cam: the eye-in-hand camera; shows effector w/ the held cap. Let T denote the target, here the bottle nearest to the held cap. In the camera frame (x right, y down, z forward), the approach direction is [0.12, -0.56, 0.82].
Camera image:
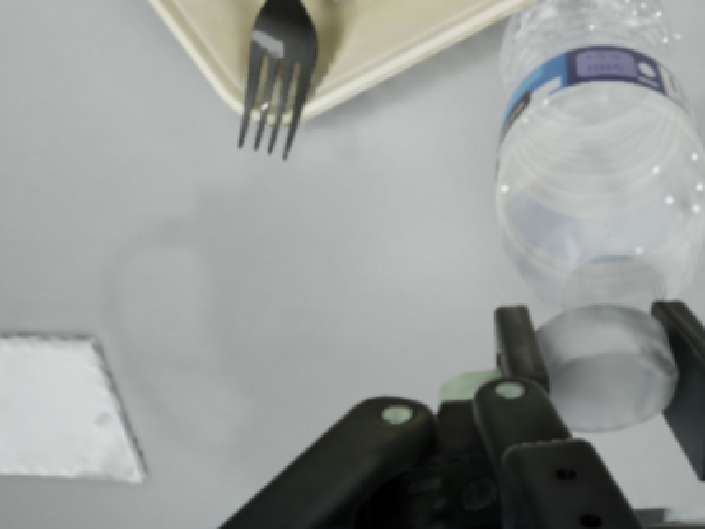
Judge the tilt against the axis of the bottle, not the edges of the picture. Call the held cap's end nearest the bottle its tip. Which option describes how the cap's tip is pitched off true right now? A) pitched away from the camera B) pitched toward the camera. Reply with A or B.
B
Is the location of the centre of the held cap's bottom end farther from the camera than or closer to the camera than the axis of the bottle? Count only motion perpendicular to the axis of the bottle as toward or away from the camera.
closer
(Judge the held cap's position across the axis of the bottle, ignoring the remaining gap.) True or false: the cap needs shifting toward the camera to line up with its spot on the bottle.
False
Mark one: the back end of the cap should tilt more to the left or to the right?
left
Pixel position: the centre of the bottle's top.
x=616, y=321
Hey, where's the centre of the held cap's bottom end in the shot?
x=594, y=347
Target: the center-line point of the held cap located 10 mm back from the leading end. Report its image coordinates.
x=603, y=387
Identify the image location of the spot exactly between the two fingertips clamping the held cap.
x=586, y=343
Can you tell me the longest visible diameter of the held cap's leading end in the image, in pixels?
144 px
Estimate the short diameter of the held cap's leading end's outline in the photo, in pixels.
85 px
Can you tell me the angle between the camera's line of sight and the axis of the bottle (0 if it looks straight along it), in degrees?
39.9 degrees
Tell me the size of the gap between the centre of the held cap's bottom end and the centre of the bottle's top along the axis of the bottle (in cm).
1.69 cm
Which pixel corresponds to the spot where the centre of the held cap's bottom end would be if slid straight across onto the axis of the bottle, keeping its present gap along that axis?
x=622, y=371
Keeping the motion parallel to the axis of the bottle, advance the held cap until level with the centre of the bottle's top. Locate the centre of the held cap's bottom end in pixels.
x=590, y=298
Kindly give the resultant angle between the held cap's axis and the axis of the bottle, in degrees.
13.3 degrees
